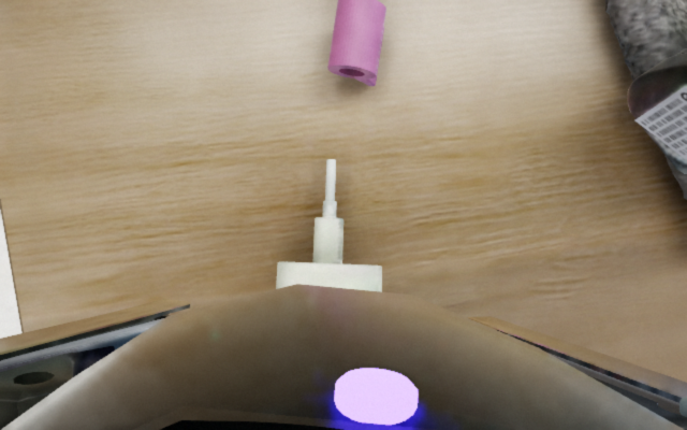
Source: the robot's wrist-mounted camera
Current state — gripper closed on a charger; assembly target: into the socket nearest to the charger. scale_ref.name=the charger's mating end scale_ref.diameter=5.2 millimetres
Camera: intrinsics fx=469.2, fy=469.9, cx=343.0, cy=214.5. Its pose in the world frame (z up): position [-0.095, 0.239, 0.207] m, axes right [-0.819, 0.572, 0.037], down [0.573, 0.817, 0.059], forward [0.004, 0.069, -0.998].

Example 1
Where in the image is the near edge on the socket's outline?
(352, 69)
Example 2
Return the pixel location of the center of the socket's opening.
(351, 72)
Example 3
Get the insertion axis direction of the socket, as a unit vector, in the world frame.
[-0.69, -0.72, 0.00]
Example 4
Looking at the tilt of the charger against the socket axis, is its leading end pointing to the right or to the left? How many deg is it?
Left, 6°
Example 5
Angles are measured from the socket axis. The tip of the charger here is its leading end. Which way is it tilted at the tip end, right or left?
left
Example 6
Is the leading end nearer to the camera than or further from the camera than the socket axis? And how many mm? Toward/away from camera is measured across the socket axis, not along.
Nearer, 2.3 mm
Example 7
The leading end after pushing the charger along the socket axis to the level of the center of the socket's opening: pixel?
(345, 69)
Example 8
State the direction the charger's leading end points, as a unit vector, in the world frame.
[-0.59, -0.77, -0.26]
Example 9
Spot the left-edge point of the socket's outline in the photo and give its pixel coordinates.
(338, 70)
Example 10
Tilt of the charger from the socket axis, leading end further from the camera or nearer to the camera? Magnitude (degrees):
Further, 15°
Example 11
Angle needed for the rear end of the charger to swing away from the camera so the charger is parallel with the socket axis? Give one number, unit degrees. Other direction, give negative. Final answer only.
15
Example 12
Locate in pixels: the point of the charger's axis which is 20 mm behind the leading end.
(329, 210)
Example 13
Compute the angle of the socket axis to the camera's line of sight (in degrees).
76°
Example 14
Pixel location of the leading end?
(331, 160)
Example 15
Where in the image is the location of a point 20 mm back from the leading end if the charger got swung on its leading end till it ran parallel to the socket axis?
(323, 210)
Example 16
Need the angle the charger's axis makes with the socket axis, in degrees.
16°
